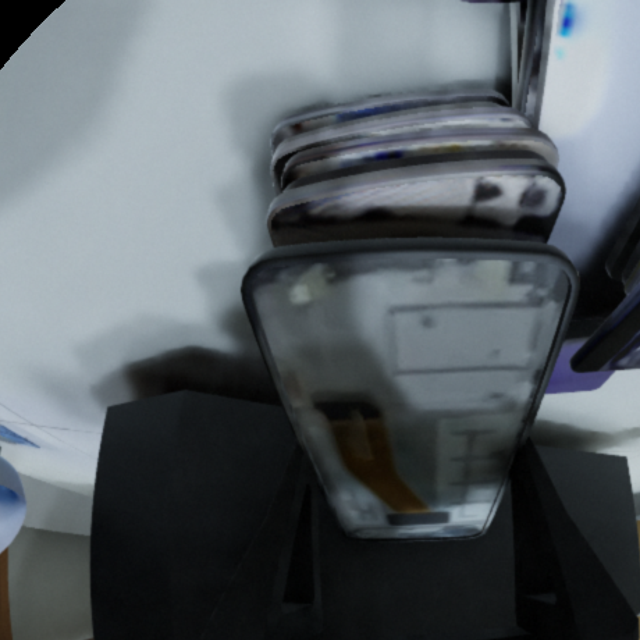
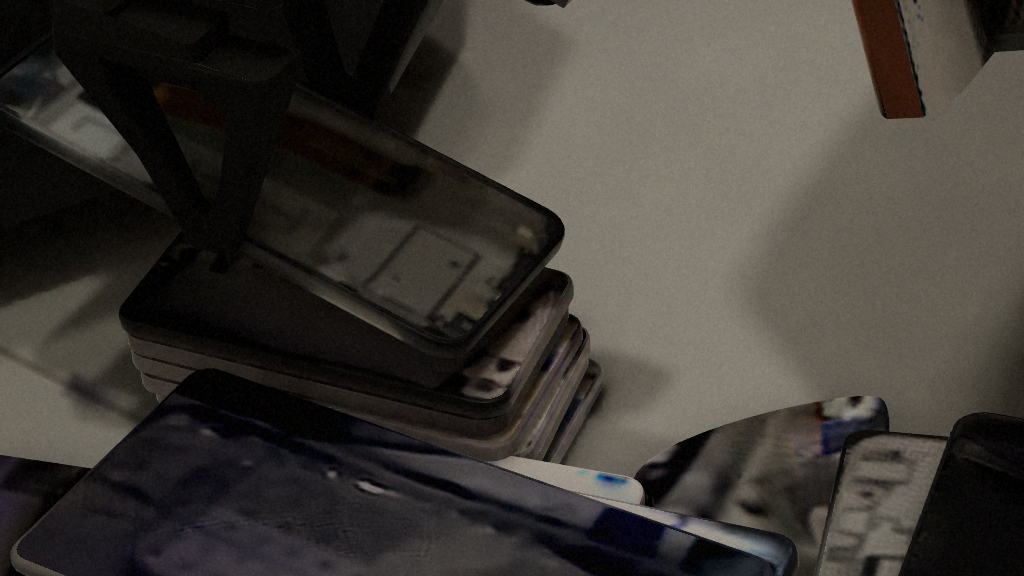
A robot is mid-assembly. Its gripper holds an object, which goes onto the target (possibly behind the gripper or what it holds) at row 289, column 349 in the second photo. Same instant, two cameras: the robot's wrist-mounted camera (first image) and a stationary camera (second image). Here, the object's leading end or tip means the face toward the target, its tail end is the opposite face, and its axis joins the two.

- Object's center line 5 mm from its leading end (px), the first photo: (413, 465)
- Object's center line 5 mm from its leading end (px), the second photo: (275, 160)
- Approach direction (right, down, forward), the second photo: [0.07, 0.84, 0.54]
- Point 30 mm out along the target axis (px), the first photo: (407, 418)
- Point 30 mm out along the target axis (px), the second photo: (339, 202)
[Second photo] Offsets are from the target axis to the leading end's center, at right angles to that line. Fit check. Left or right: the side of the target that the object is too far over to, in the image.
Left
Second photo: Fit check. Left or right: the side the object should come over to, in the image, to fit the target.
Right
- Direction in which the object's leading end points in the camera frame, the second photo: [-0.24, 0.74, 0.63]
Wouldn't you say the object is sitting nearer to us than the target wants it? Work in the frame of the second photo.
No
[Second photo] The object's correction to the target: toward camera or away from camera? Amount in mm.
Toward camera, 10.3 mm.
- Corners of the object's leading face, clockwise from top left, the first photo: (238, 250), (581, 244), (482, 528), (346, 532)
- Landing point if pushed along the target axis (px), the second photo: (285, 278)
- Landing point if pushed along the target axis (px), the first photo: (409, 364)
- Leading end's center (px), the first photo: (413, 453)
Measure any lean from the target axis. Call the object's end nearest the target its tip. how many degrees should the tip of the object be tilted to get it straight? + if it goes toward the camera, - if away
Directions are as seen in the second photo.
+9.8°
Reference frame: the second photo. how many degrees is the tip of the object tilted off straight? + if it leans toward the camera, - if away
-9.8°
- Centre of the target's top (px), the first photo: (404, 336)
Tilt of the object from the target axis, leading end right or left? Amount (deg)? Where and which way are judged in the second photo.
Left, 16.4°
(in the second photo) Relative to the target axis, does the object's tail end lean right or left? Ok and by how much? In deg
Right, 16.4°
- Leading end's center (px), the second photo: (271, 173)
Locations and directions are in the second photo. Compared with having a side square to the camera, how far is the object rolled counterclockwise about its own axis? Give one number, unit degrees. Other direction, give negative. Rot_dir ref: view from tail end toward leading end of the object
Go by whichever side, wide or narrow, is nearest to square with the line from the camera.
-22.3
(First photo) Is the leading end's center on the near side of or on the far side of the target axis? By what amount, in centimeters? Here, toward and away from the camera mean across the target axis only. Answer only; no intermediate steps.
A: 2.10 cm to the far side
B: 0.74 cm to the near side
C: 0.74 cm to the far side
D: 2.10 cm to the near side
A
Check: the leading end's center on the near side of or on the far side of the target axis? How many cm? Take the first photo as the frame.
Far side, 2.10 cm
